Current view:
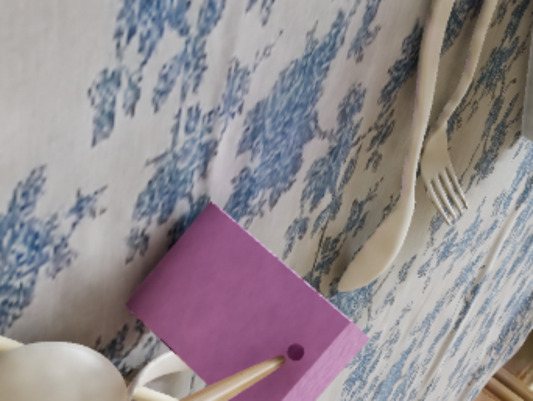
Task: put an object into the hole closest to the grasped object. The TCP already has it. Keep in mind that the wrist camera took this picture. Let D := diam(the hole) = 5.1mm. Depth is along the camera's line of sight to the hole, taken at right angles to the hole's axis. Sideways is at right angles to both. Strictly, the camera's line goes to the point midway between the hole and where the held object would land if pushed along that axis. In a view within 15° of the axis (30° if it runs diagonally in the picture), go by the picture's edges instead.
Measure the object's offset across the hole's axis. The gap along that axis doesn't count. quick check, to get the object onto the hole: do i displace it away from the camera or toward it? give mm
toward the camera, 2.1 mm

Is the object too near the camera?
No

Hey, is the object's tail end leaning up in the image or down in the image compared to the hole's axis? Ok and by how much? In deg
down, 15°

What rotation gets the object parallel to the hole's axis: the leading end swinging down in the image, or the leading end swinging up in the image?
down

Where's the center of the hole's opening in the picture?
[295, 352]

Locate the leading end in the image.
[281, 359]

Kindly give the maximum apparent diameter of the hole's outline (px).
18 px

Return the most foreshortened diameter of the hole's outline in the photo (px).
17 px

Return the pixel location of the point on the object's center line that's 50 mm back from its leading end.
[225, 389]

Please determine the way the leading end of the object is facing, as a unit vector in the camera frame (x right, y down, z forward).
[0.32, -0.15, 0.94]

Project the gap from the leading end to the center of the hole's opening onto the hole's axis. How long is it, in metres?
0.0015 m

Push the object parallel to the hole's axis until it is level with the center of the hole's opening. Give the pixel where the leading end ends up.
[283, 360]

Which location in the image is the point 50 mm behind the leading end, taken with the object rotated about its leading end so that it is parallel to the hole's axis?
[228, 329]
